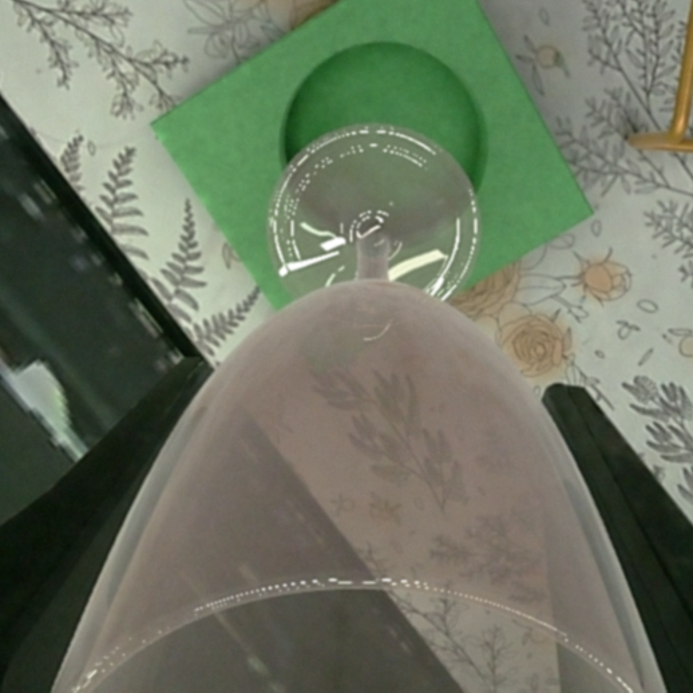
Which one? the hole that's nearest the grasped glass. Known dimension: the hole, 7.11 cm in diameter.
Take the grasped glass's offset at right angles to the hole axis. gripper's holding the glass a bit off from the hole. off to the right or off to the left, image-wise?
to the left
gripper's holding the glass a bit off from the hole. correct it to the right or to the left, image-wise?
to the right
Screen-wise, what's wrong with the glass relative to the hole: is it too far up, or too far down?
It's too far down on the screen.
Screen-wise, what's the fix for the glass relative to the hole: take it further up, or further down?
Take it further up on the screen.
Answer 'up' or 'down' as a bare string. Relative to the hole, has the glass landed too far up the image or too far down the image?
down
